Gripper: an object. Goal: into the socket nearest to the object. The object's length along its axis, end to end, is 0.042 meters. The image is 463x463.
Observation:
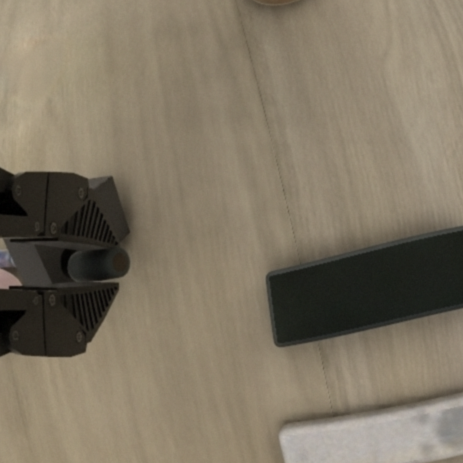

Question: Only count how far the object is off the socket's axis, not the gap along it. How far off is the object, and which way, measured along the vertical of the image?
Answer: 2.6 mm toward the bottom
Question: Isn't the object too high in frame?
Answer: No
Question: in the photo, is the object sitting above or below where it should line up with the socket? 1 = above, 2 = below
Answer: 2
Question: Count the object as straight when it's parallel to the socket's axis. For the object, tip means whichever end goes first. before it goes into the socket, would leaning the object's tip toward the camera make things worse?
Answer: no
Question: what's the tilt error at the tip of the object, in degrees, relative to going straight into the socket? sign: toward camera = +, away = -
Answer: -15°
